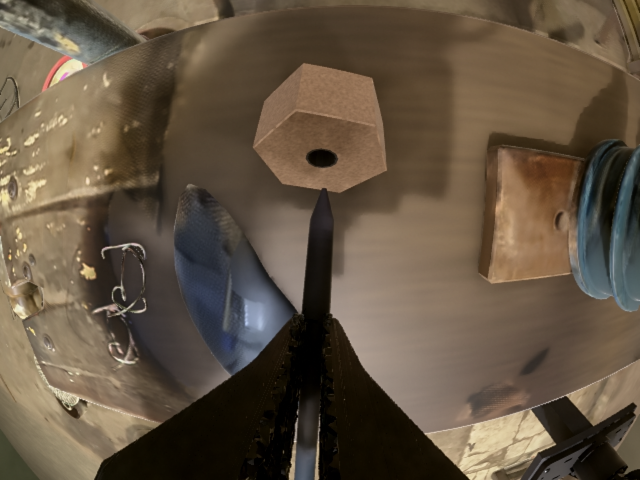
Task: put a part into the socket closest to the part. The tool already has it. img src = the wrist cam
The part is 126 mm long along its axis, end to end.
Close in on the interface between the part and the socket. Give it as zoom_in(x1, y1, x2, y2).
zoom_in(270, 130, 430, 290)
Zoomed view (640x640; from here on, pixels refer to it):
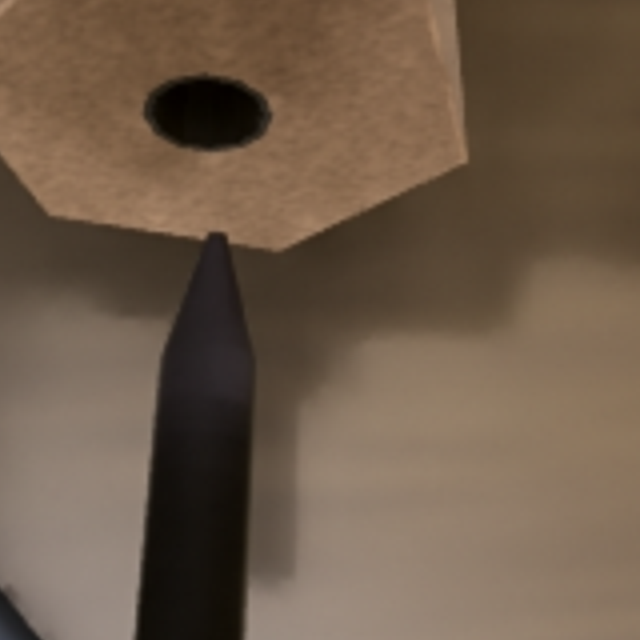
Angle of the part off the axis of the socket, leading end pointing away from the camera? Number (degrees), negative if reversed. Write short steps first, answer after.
Leading end at (217, 235)
30 mm back along its center line: (195, 553)
If it were straight, that would be at (197, 543)
The difference has a component of 12.6 px further from the camera
At about 3.21 px/mm, that's 12.6 / 3.21 = 3.9 mm
Its tail end leans asin(3.9 / 30) = 7° that way, so its leading end points nearer to the camera
Answer: -7
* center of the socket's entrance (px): (207, 114)
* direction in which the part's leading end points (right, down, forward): [0.07, -0.97, 0.24]
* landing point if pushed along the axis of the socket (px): (224, 117)
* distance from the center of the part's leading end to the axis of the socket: 1.7 mm
